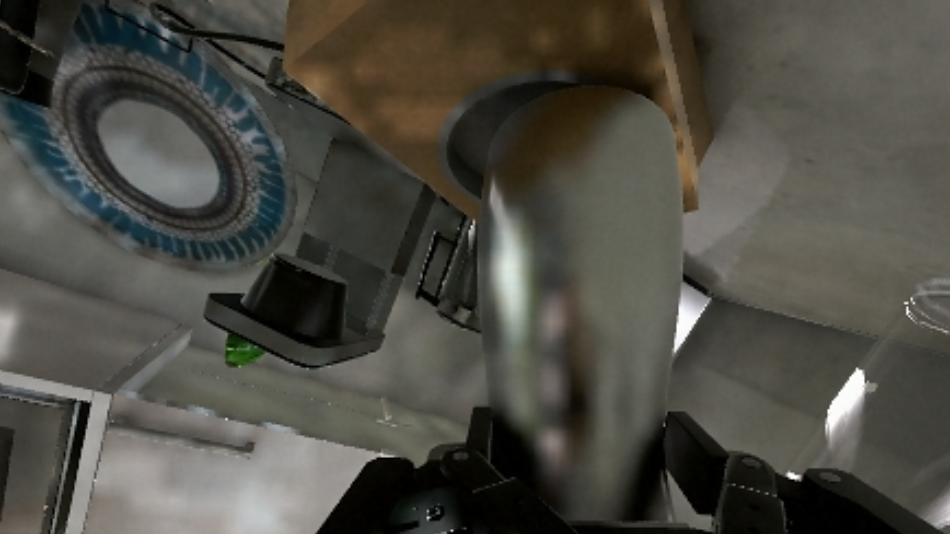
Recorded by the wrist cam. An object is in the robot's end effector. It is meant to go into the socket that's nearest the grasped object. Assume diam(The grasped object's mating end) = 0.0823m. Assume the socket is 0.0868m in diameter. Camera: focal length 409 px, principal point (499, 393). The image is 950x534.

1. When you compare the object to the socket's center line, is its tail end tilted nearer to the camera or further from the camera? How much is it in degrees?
further, 1 degree
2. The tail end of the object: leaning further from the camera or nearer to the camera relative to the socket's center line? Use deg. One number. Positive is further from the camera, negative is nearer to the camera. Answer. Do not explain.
+1
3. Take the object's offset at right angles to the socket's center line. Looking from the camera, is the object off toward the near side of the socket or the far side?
Near side
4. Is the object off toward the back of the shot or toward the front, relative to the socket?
Toward the front
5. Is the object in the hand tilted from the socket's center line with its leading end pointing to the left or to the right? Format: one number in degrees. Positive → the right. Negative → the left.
+1
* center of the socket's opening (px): (539, 160)
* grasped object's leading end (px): (577, 155)
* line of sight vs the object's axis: 55 degrees
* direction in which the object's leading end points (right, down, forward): [0.04, -0.99, 0.09]
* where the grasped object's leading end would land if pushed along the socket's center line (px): (577, 146)
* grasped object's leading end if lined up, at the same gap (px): (539, 169)
